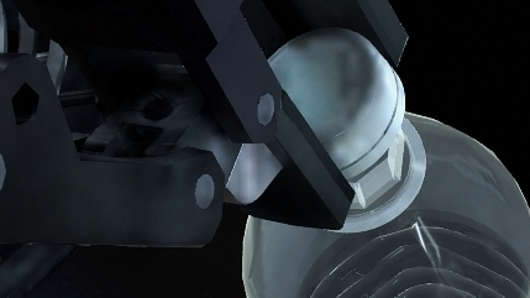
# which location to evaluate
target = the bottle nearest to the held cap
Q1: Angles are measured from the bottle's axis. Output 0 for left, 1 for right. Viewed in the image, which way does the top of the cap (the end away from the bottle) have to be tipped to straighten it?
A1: 1
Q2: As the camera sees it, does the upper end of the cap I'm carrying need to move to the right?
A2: Yes
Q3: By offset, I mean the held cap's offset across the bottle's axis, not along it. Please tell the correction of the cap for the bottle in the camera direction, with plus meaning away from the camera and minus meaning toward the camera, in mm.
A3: -1 mm
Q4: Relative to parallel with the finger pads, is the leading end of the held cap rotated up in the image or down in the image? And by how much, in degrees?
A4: Down, 1°
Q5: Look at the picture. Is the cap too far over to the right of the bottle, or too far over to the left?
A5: right
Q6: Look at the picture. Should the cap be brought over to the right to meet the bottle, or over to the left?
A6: left
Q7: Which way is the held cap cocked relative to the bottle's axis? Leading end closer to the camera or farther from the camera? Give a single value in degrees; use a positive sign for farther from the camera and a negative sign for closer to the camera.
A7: -7
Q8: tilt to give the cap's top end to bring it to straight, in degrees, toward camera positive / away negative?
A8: +7°
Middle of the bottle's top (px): (340, 139)
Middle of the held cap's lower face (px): (338, 120)
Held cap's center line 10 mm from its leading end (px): (314, 90)
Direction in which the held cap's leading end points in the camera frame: [0.42, 0.48, 0.77]
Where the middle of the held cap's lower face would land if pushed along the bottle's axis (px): (343, 134)
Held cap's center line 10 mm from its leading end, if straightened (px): (327, 90)
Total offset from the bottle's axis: 1 mm
